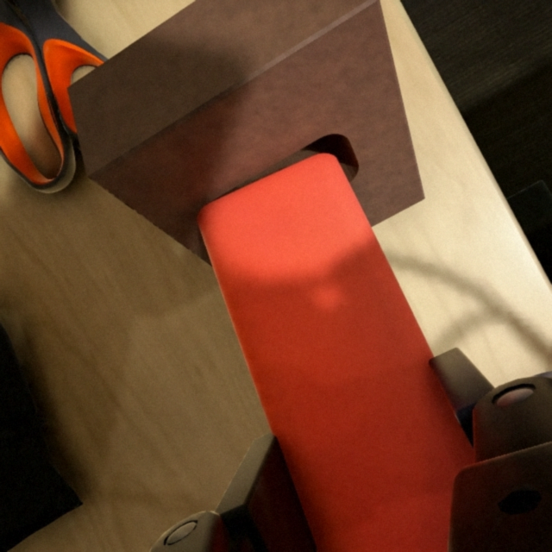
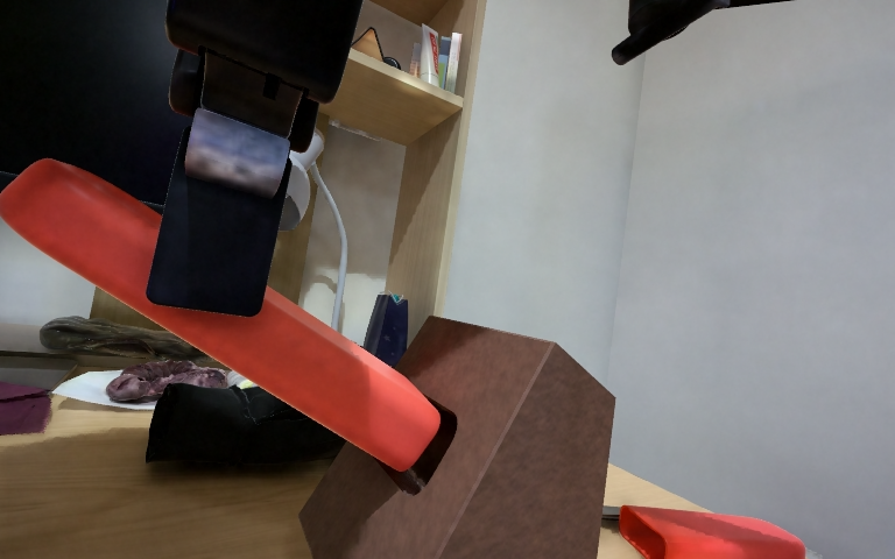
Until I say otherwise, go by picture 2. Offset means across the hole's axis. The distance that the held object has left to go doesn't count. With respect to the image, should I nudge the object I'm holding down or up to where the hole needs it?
down
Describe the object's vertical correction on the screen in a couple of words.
Move it down
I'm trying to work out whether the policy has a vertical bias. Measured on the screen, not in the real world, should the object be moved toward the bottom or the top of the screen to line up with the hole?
Bottom
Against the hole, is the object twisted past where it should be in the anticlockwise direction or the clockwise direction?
clockwise
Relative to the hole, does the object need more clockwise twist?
No.
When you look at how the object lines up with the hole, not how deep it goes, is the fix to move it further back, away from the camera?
No
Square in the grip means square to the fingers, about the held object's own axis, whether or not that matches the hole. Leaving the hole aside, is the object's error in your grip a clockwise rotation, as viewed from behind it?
Yes
